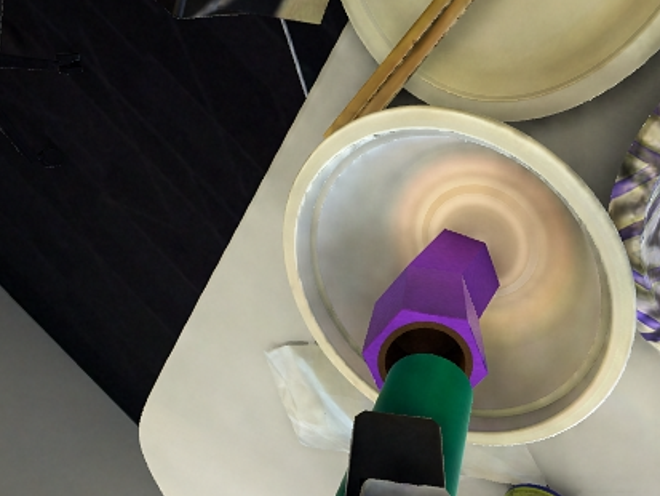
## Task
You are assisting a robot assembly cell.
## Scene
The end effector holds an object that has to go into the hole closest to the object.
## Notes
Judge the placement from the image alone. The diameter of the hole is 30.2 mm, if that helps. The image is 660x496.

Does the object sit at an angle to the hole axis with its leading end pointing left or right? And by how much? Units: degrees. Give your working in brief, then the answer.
Leading end at (429, 390)
10 mm back along its center line: (423, 410)
If it were straight, that would be at (428, 408)
The difference has a component of 5.5 px left
At about 3.19 px/mm, that's 5.5 / 3.19 = 1.7 mm
Its tail end leans asin(1.7 / 10) = 10° that way, so its leading end points right
Answer: Right, 10°

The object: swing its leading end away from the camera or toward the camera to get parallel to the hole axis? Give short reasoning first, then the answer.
Leading end at (429, 390)
10 mm back along its center line: (423, 410)
If it were straight, that would be at (428, 408)
The difference has a component of 2.2 px away from the camera
At about 2.68 px/mm, that's 2.2 / 2.68 = 0.8 mm
Its tail end leans asin(0.8 / 10) = 5° that way, so its leading end points toward the camera
Answer: Away
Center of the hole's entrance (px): (425, 364)
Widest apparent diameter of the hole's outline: 81 px
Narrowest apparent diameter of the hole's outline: 70 px
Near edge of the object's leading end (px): (429, 353)
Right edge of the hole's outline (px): (465, 365)
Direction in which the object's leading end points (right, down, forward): [0.21, -0.39, 0.90]
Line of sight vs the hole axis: 32°
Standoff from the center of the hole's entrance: 19.9 mm
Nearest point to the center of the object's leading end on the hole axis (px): (423, 396)
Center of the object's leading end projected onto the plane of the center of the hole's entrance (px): (429, 358)
